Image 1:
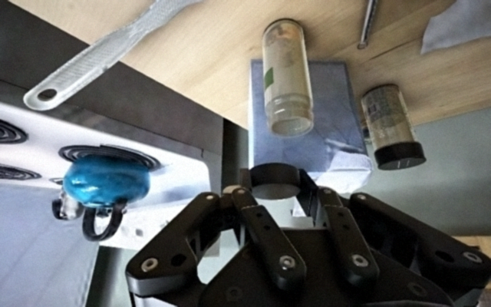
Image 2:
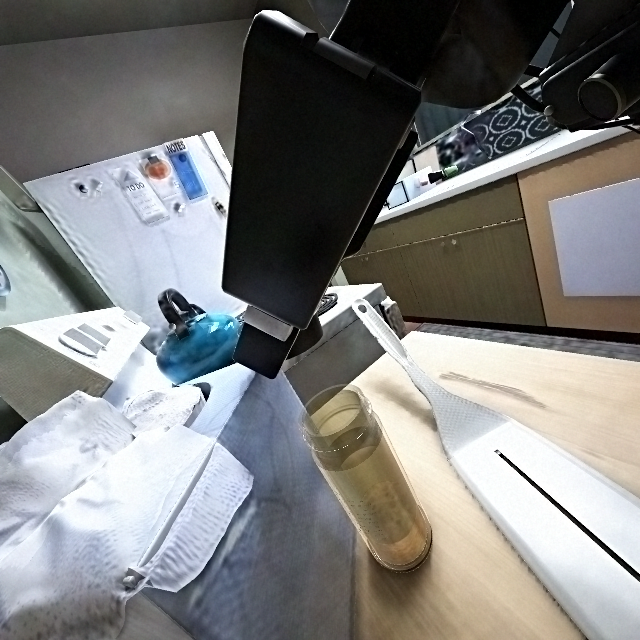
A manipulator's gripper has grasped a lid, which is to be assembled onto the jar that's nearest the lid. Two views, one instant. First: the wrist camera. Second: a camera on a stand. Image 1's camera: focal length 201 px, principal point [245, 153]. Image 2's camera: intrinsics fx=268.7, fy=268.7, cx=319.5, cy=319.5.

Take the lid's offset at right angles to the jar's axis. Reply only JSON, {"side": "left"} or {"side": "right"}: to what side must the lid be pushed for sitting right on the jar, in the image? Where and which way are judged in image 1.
{"side": "right"}

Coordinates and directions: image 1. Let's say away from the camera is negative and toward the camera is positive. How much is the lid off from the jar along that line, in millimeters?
-8 mm

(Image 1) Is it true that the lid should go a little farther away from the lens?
No

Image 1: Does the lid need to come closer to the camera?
Yes.

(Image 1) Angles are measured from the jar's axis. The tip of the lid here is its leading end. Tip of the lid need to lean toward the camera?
Yes

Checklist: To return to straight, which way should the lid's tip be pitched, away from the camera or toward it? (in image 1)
The tip should be pitched 8.4° toward the camera.

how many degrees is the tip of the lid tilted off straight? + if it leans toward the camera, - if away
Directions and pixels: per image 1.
-8.4°
